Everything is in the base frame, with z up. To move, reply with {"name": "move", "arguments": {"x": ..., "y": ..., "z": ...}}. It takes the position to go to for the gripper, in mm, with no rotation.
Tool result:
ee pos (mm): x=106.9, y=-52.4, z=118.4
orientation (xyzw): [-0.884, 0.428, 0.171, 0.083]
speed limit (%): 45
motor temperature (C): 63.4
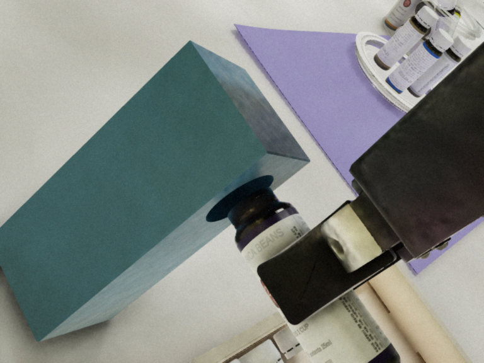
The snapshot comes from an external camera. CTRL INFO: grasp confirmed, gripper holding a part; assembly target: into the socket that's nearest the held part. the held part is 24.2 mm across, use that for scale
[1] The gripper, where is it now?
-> x=106.9, y=-52.4, z=118.4
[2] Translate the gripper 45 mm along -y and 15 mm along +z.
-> {"name": "move", "arguments": {"x": 106.9, "y": -97.4, "z": 133.4}}
